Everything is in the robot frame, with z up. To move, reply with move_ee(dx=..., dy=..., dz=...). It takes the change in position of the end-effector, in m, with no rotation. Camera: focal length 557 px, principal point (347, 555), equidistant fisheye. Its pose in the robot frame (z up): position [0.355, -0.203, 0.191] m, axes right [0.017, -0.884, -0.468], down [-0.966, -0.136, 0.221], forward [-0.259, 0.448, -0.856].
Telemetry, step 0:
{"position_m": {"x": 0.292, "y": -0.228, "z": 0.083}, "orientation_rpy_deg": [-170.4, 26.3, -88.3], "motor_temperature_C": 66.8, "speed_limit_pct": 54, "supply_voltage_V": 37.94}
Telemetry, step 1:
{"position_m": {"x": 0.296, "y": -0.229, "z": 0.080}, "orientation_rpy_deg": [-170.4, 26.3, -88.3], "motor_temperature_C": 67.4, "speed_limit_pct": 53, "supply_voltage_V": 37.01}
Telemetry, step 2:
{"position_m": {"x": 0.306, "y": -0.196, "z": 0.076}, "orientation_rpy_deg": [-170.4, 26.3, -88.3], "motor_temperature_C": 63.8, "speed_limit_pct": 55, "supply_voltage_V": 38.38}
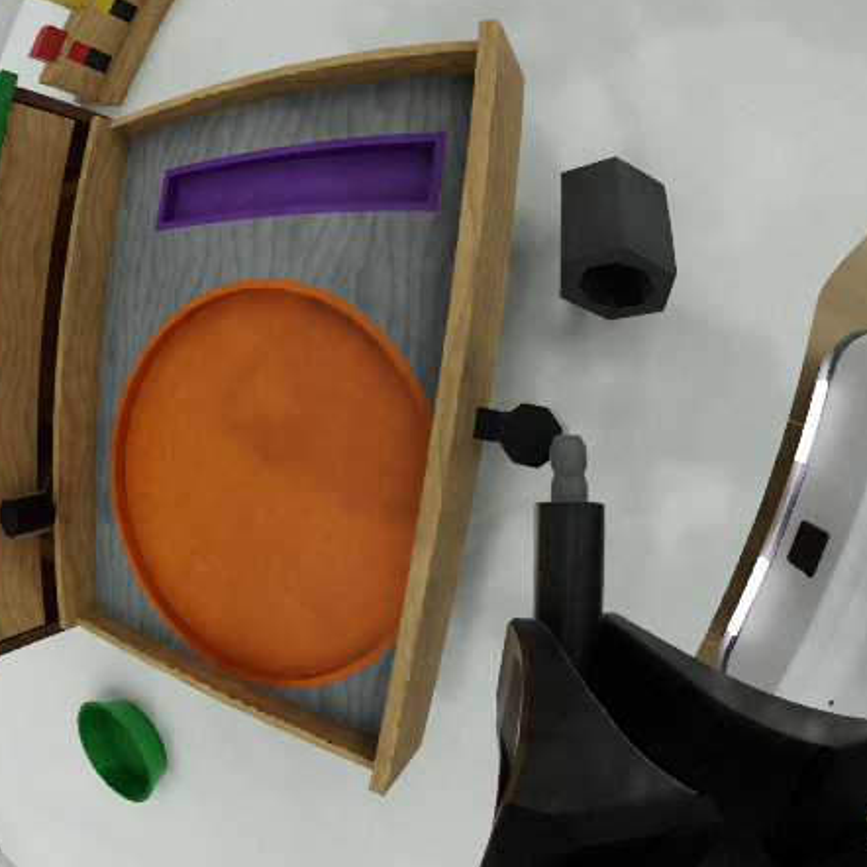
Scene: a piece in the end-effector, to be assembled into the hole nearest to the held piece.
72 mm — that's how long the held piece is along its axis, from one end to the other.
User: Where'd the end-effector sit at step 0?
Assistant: {"x": 0.292, "y": -0.228, "z": 0.083}
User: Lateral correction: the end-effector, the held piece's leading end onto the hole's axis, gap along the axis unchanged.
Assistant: move_ee(dx=-0.001, dy=-0.010, dz=-0.004)
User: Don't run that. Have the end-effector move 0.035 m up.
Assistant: move_ee(dx=0.000, dy=0.000, dz=0.035)
